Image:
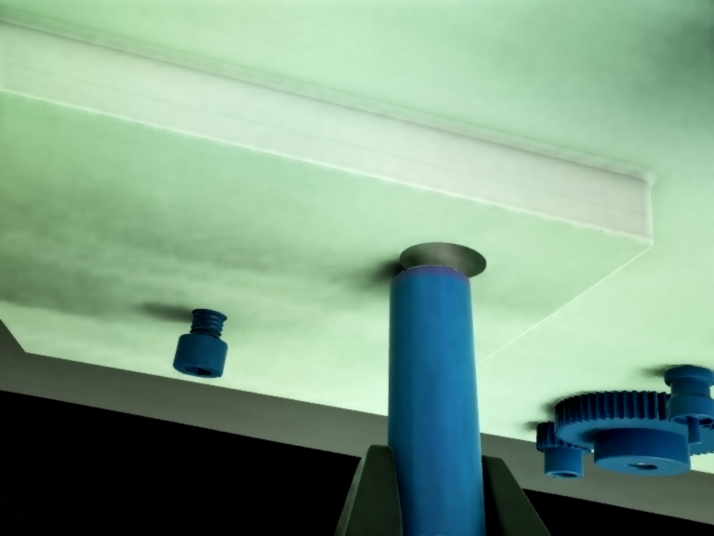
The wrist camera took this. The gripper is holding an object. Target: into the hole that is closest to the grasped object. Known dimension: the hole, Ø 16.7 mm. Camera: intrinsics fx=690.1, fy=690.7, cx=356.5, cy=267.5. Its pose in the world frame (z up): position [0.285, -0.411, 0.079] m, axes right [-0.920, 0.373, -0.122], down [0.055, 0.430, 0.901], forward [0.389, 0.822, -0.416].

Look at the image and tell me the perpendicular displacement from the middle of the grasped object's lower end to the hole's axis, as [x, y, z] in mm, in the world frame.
[-2.9, -2.3, 0.0]
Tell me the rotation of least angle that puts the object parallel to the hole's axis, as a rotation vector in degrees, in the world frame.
[-5, 7, 0]
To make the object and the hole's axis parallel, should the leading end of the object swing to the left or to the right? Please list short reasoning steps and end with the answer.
Leading end at [429, 285]
30 mm back along its center line: [433, 432]
If it were straight, that would be at [416, 436]
The difference has a component of 16.0 px to the right
At about 5.66 px/mm, that's 16.0 / 5.66 = 2.8 mm
Its rear end leans asin(2.8 / 30) = 5° that way, so its leading end points to the left
Answer: Right
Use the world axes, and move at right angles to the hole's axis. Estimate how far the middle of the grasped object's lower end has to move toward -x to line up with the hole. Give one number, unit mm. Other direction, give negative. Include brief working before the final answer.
Move to the right ≈ 2.1 mm, along [-0.95, 0.31, 0.00]
Move further from the camera ≈ -3.1 mm, along [0.31, 0.95, 0.00]
x: 2.1 × -0.95 + -3.1 × 0.31 = -3.0 mm
Answer: 3.0
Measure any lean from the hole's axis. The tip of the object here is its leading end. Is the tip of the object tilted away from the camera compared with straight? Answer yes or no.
yes
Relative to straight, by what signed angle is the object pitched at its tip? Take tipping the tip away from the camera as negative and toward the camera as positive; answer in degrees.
-7°
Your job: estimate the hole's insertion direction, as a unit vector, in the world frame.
[0.00, 0.00, -1.00]
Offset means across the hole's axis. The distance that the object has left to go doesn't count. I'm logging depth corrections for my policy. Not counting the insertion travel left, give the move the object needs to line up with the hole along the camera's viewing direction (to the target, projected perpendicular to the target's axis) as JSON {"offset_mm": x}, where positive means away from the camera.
{"offset_mm": -3.1}
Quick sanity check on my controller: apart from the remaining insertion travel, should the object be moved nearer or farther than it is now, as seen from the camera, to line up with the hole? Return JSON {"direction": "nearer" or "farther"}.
{"direction": "nearer"}
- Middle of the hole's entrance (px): [442, 262]
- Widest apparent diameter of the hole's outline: 86 px
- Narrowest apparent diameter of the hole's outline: 37 px
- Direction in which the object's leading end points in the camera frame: [0.04, -0.85, 0.53]
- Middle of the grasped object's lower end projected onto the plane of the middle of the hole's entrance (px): [431, 268]
